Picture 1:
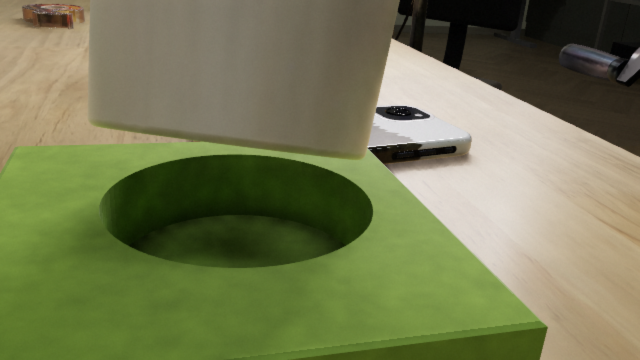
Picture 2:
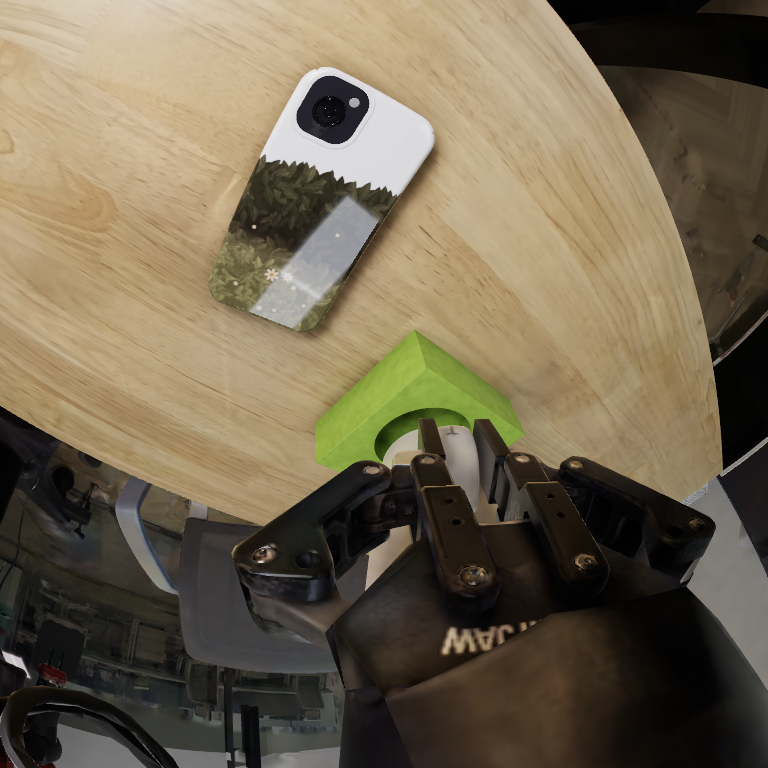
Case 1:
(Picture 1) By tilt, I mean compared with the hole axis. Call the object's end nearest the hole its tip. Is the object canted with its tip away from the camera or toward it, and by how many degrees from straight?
Tip toward the camera, 18°
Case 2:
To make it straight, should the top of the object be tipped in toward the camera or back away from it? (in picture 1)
It should be tipped 18 degrees in toward the camera.
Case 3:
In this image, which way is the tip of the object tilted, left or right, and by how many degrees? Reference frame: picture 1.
Left, 6 degrees
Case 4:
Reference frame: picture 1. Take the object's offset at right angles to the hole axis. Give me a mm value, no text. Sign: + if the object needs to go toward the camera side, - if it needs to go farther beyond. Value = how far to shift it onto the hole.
-6
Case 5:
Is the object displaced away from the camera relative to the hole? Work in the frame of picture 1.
No
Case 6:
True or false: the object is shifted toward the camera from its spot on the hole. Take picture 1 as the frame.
True
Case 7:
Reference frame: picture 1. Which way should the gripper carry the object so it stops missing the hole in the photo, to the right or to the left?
It should carry it to the right.
